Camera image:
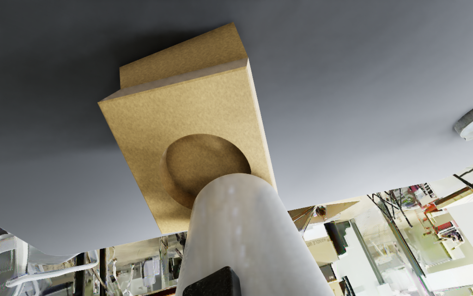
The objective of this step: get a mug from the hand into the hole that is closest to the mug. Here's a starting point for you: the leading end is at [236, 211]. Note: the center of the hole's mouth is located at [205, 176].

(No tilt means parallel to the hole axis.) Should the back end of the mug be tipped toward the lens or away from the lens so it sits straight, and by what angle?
Away from the lens, 7°
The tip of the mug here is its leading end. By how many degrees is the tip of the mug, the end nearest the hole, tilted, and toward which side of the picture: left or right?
8° to the left
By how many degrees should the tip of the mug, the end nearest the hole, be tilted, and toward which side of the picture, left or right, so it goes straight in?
8° to the right
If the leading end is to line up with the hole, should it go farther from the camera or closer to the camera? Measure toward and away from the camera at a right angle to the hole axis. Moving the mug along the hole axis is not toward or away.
Closer
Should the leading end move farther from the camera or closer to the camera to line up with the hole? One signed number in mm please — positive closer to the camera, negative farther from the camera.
+22.0
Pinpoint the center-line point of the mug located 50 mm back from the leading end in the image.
[244, 256]
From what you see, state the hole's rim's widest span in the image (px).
93 px
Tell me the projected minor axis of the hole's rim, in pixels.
77 px
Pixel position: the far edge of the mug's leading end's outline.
[229, 246]
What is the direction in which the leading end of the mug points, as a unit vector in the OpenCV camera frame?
[-0.09, -0.36, 0.93]
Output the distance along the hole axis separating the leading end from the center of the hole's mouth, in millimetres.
9.1 mm
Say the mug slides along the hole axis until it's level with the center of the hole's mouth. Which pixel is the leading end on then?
[237, 204]
